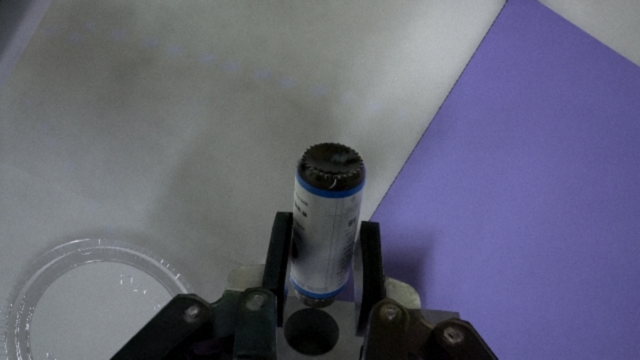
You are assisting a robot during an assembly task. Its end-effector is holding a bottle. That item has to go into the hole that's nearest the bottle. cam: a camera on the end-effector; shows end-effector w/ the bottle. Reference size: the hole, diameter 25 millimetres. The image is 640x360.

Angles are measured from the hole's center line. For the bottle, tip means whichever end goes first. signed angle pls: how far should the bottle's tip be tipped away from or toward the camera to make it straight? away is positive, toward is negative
-2.0°
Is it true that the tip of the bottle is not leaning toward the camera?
Yes
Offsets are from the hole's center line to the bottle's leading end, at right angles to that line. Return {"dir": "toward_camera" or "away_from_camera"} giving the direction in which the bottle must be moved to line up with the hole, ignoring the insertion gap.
{"dir": "toward_camera"}
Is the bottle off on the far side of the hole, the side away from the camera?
Yes
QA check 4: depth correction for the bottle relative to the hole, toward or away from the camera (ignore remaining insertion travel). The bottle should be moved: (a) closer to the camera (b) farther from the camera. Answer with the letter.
a
